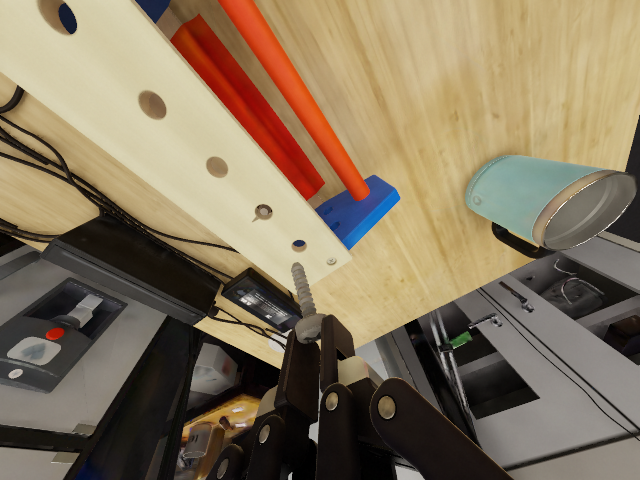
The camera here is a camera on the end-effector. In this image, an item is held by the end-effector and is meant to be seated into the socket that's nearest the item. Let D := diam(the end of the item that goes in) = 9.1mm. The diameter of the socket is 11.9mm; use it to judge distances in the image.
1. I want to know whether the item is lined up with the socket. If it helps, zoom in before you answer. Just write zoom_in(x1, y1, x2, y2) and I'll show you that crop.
zoom_in(260, 230, 360, 330)
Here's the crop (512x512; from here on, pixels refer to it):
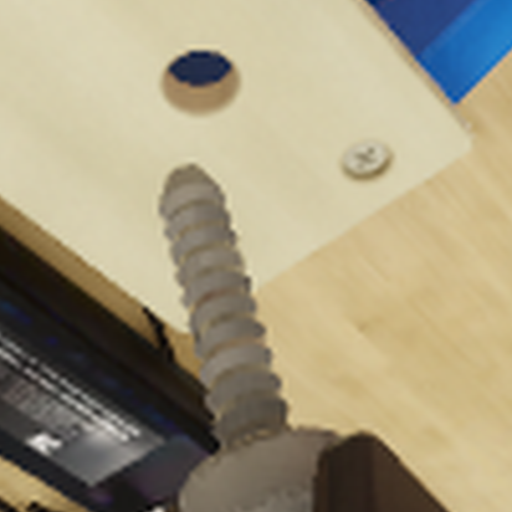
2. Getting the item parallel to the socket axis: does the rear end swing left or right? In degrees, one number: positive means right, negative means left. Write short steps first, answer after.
Leading end at (184, 177)
30 mm back along its center line: (239, 375)
If it were straight, that would be at (190, 346)
The difference has a component of 47.9 px right
At about 8.73 px/mm, that's 47.9 / 8.73 = 5.5 mm
Its rear end leans asin(5.5 / 30) = 11° that way, so its leading end points left
=> -11
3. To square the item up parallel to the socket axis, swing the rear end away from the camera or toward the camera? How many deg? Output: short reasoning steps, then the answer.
If it were straight, the item would be seen about 39° from end-on
It's seen about 53° from end-on
Its rear end leans 53 - 39 = 14° away from the camera, so its leading end points toward the camera
=> toward, 14°
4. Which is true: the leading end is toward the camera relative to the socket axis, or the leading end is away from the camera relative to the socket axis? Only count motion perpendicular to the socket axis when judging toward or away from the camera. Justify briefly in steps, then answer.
Leading end at (184, 177), socket at (201, 83)
Gap along the axis ≈ 27.9 mm
Pushed straight in, it lands at (181, 68)
Its miss has a component of 16.6 px toward the camera
Scale that way ≈ 5.14 px/mm
Offset = 16.6 / 5.14 = 3.2 mm
=> toward
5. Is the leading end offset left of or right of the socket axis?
left
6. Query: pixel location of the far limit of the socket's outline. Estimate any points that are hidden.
(202, 114)
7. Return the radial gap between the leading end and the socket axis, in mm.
4.5 mm
